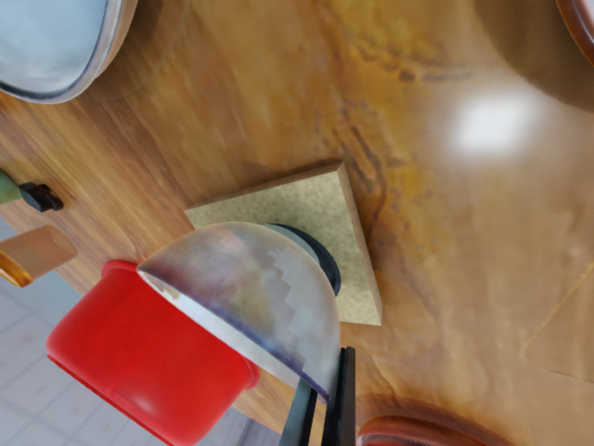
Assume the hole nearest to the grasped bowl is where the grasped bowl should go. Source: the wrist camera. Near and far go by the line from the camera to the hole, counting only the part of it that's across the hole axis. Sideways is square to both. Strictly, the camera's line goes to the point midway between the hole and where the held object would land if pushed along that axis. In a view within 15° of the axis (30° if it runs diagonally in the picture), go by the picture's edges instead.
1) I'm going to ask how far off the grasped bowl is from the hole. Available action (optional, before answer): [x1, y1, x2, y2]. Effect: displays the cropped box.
[110, 90, 400, 380]
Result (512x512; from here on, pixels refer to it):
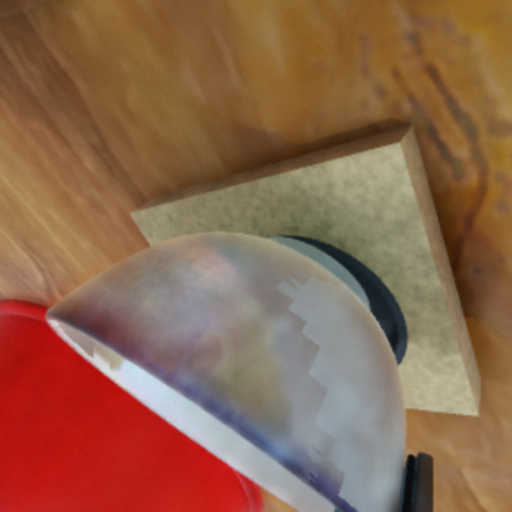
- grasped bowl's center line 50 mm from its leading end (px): (234, 398)
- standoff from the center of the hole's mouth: 8.9 mm
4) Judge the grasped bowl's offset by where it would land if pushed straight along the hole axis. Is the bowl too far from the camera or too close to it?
Too close to the camera, by 26.6 mm.
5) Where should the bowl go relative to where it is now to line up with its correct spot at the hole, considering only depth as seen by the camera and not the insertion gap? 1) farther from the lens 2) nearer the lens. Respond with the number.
1
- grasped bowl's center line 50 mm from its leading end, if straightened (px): (241, 388)
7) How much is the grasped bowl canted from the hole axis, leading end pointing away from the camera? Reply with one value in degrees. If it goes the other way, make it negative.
-14
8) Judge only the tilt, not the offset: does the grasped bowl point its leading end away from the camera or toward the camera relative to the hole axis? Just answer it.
toward
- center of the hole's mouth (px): (313, 317)
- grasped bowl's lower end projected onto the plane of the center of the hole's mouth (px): (318, 273)
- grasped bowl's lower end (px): (309, 286)
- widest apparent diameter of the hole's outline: 176 px
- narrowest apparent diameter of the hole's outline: 113 px
